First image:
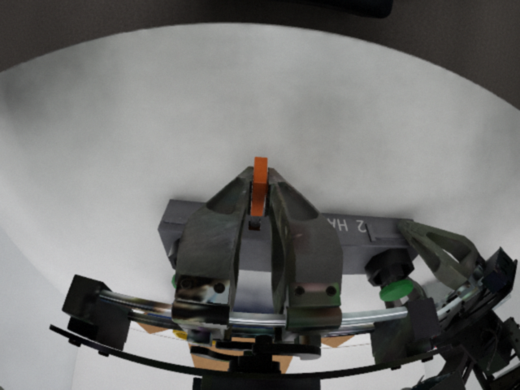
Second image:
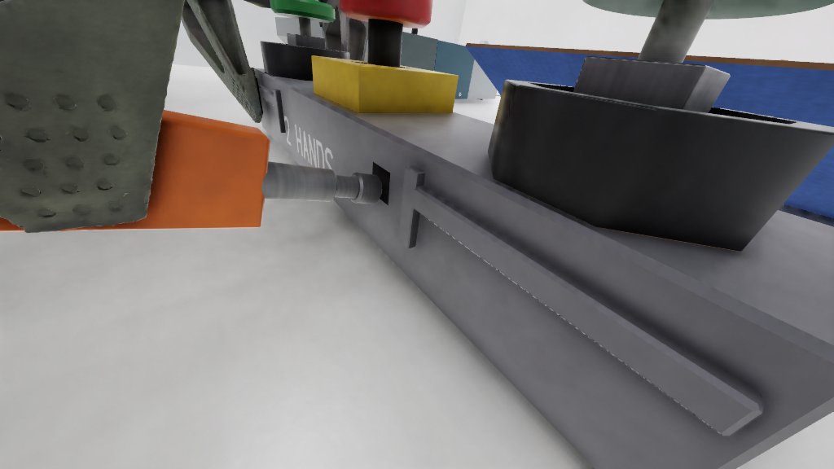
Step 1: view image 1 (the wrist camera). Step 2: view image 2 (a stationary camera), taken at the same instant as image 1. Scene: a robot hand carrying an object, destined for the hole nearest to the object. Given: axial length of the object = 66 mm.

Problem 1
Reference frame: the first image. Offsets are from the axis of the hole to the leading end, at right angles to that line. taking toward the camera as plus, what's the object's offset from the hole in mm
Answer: -1.7 mm
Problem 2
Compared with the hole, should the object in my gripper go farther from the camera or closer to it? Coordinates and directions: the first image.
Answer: It should go closer to the camera.
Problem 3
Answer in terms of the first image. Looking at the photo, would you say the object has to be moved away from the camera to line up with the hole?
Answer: No
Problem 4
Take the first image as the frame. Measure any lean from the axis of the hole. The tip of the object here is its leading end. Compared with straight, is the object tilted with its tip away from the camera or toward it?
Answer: It's tilted with its tip away from the camera.
